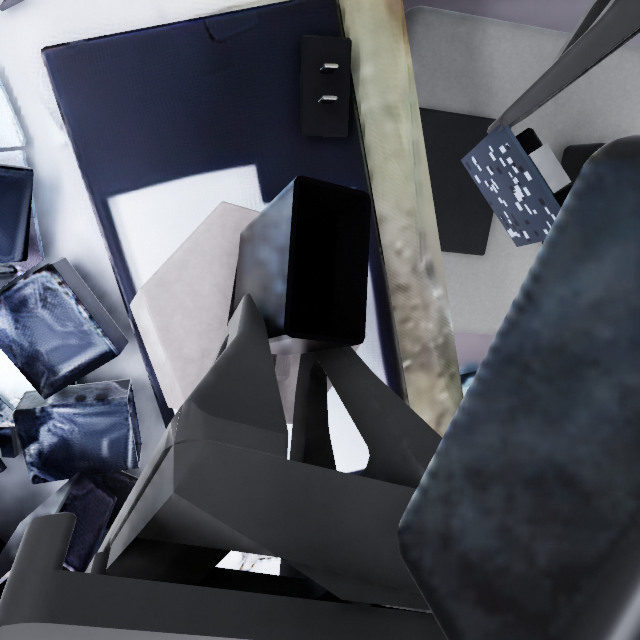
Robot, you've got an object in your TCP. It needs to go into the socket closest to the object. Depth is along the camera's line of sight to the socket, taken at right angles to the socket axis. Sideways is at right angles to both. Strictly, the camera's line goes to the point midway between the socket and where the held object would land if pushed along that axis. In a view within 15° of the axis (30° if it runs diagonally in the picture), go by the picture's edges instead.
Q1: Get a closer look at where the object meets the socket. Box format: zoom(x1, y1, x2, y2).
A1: zoom(100, 90, 420, 410)
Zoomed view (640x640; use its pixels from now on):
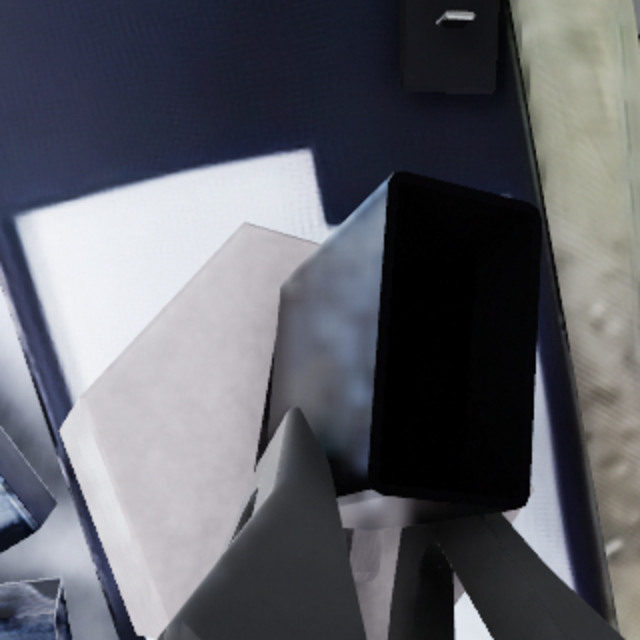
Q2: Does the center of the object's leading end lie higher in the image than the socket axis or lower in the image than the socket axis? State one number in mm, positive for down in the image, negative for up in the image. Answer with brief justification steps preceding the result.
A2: Leading end at (333, 405), socket at (328, 448)
Gap along the axis ≈ 1.7 mm
Pushed straight in, it lands at (330, 407)
Its miss has a component of 36.9 px up in the image
Scale that way ≈ 5.68 px/mm
Offset = 36.9 / 5.68 = 6.5 mm
Final answer: -6.5
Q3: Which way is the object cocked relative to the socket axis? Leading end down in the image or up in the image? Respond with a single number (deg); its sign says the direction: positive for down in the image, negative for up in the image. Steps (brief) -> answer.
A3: Leading end at (333, 405)
50 mm back along its center line: (456, 342)
If it were straight, that would be at (457, 344)
The difference has a component of 1.5 px up in the image
At about 7.65 px/mm, that's 1.5 / 7.65 = 0.2 mm
Its back end leans asin(0.2 / 50) = 0° that way
Final answer: 0
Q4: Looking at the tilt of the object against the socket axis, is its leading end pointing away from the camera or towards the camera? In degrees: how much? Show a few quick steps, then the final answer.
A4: If it were straight, the object would be seen about 21° from end-on
It's seen about 21° from end-on
Its back end leans 21 - 21 = 0°
Final answer: 0°
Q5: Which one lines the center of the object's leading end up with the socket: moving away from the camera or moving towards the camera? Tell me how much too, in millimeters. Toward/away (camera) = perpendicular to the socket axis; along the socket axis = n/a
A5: 3.4 mm towards
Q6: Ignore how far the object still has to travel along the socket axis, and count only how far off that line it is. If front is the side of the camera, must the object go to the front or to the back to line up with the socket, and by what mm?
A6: To the front, 3.4 mm.
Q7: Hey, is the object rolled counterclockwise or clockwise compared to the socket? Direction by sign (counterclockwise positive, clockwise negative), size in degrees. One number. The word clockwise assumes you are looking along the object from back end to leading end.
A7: 4
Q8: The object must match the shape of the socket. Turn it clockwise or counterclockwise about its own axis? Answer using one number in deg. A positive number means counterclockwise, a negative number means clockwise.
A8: -4
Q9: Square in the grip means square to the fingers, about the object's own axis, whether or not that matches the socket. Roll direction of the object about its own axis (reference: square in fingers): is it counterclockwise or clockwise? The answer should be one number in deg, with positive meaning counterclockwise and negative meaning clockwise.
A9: 11
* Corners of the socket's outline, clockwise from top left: (279, 310), (410, 343), (377, 584), (238, 563)
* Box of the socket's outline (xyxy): [238, 310, 410, 584]
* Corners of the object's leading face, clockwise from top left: (279, 277), (401, 301), (386, 532), (258, 520)
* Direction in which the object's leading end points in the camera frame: [-0.42, 0.12, 0.90]
